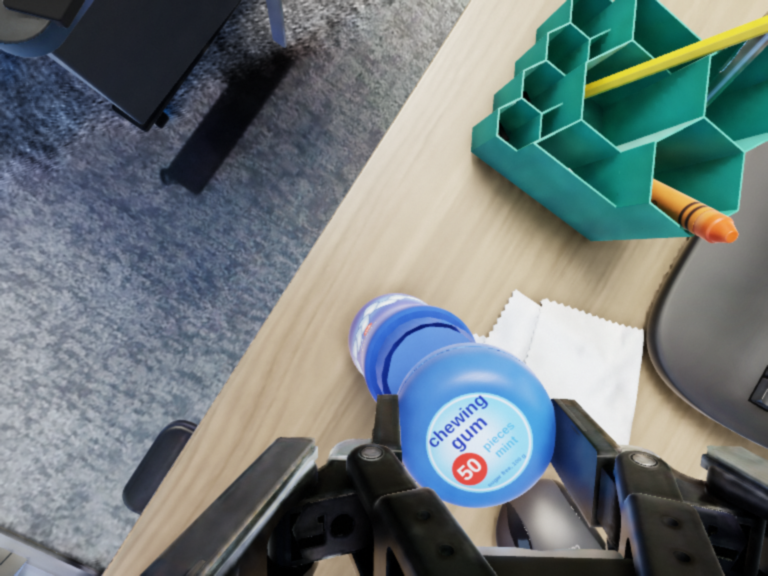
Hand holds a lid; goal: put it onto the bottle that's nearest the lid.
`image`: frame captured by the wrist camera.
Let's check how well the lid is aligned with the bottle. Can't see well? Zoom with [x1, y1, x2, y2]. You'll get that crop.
[320, 296, 600, 576]
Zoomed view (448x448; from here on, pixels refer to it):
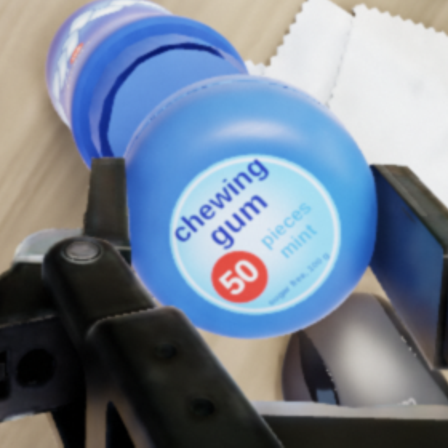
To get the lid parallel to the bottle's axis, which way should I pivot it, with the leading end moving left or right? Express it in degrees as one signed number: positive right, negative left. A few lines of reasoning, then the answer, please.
Leading end at (239, 191)
20 mm back along its center line: (253, 234)
If it were straight, that would be at (274, 226)
The difference has a component of 20.5 px left
At about 4.84 px/mm, that's 20.5 / 4.84 = 4.2 mm
Its tail end leans asin(4.2 / 20) = 12° that way, so its leading end points right
So: -12
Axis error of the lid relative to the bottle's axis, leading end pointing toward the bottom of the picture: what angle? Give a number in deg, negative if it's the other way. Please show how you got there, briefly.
Leading end at (239, 191)
20 mm back along its center line: (253, 234)
If it were straight, that would be at (274, 226)
The difference has a component of 8.2 px toward the bottom of the picture
At about 4.95 px/mm, that's 8.2 / 4.95 = 1.7 mm
Its tail end leans asin(1.7 / 20) = 5° that way, so its leading end points toward the top of the picture
So: -5
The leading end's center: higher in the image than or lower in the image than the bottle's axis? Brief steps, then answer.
Leading end at (239, 191), bottle at (184, 126)
Gap along the axis ≈ 39.4 mm
Pushed straight on, it lands at (189, 142)
Its miss has a component of 16.9 px toward the bottom of the picture
Scale that way ≈ 3.59 px/mm
Offset = 16.9 / 3.59 = 4.7 mm
So: Lower
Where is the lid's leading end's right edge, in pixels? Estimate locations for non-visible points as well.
(363, 195)
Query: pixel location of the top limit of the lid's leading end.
(242, 72)
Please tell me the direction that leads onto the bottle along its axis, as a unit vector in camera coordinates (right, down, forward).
[-0.17, -0.07, 0.98]
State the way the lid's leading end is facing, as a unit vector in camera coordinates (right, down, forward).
[0.04, -0.16, 0.99]
